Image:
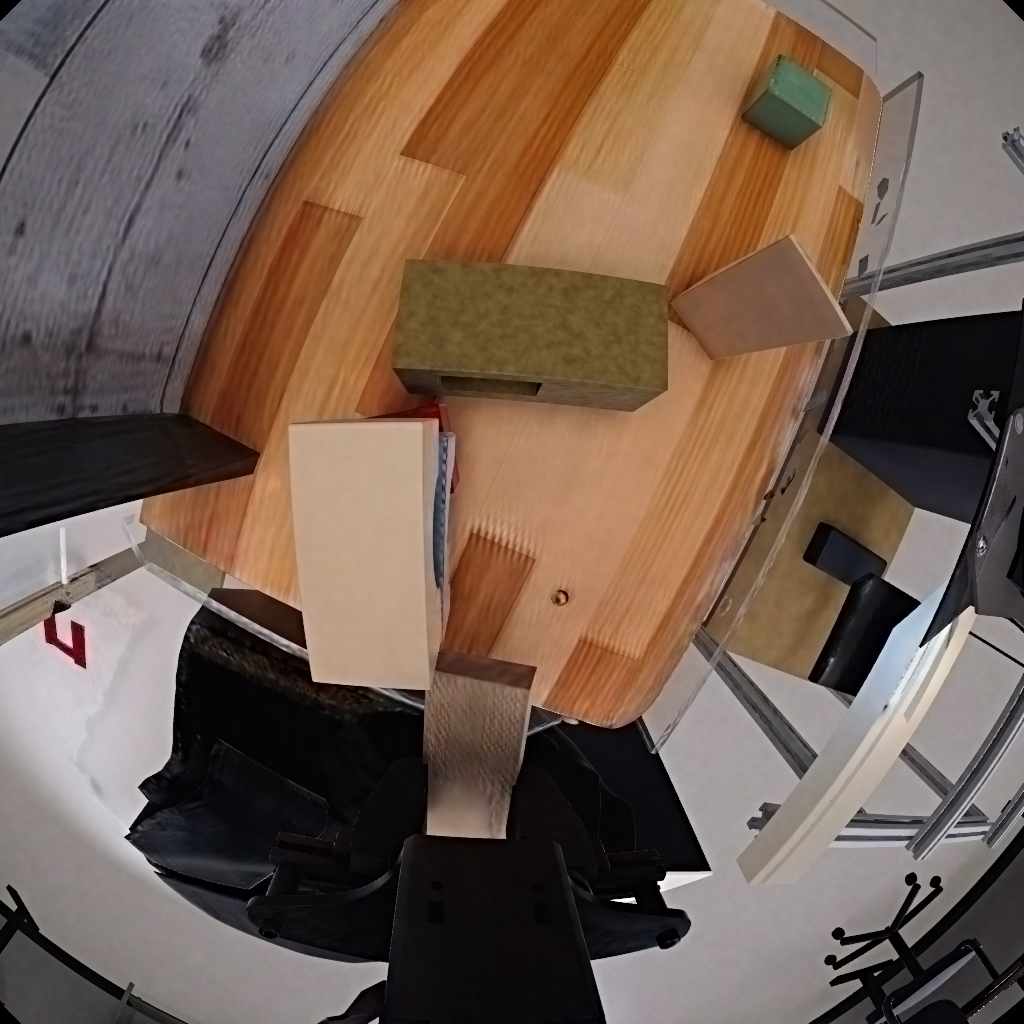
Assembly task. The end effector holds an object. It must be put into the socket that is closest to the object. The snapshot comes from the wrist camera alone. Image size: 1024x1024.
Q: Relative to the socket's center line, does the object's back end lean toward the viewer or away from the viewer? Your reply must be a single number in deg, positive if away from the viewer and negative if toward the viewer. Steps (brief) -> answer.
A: If it were straight, the object would be seen about 109° from end-on
It's seen about 119° from end-on
Its back end leans 119 - 109 = 10° away from the viewer, so its leading end points toward the viewer
Answer: 10

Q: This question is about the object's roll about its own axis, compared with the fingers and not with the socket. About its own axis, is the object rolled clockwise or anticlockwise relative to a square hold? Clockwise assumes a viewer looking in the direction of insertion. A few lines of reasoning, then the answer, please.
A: Across its leading end, its midline runs from (434, 657) to (534, 677)
Square in the fingers, that would run from (431, 664) to (534, 670)
So it's rolled about 16° anticlockwise
Answer: Anticlockwise

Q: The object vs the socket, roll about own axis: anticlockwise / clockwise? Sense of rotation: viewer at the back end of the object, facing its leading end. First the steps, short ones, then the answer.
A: Across its leading end, its midline runs from (434, 657) to (534, 677)
Matched to the socket, that would run from (432, 663) to (534, 671)
So it's rolled about 14° anticlockwise
Answer: Anticlockwise

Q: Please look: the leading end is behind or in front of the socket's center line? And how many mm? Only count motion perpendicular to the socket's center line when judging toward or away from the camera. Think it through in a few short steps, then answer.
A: Leading end at (483, 667), socket at (488, 385)
Gap along the axis ≈ 82.0 mm
Pushed straight in, it lands at (504, 373)
Its miss has a component of 13.0 px toward the viewer
Scale that way ≈ 0.88 px/mm
Offset = 13.0 / 0.88 = 14.8 mm
Answer: 14.8 mm in front

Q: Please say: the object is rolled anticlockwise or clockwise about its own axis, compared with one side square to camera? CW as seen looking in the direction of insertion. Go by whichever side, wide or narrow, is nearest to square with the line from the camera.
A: Anticlockwise

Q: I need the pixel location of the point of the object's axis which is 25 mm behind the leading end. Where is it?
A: (477, 737)

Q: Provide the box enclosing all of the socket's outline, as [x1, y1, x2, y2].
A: [434, 375, 542, 396]

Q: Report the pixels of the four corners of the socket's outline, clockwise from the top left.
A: (434, 375), (542, 383), (536, 396), (439, 389)

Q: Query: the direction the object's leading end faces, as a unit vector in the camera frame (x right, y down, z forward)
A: [0.10, -0.98, -0.19]

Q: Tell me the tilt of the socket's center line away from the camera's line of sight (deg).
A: 76

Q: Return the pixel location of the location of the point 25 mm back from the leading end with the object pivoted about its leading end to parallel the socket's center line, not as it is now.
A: (478, 745)
